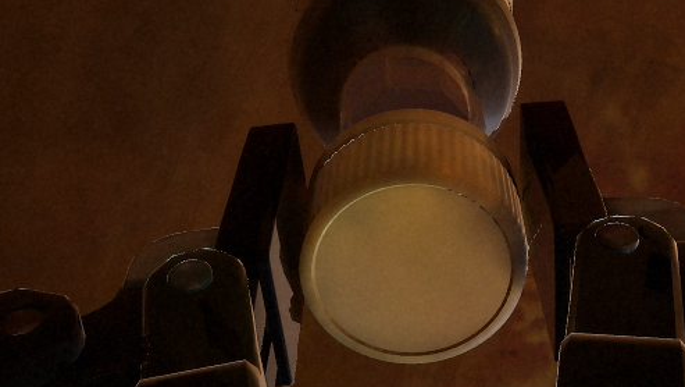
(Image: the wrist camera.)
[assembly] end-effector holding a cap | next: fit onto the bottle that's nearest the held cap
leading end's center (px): (412,206)
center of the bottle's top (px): (411,150)
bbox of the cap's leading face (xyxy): [306, 108, 518, 295]
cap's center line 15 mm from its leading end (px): (414,258)
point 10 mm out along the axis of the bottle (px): (411,170)
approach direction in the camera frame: [-0.01, -0.37, 0.93]
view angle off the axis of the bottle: 20°
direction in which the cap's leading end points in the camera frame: [-0.01, -0.47, 0.88]
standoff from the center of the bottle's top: 25.4 mm
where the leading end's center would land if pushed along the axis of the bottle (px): (410,150)

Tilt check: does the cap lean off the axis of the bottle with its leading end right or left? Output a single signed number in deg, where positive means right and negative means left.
0

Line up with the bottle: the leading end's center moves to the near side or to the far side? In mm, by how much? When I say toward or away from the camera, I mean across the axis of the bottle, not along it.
0.0 mm

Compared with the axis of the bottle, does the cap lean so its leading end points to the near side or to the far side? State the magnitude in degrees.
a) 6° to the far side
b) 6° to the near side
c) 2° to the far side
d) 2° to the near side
b

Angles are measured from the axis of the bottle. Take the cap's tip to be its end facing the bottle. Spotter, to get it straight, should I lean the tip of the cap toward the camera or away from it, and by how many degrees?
Away from the camera, 6°
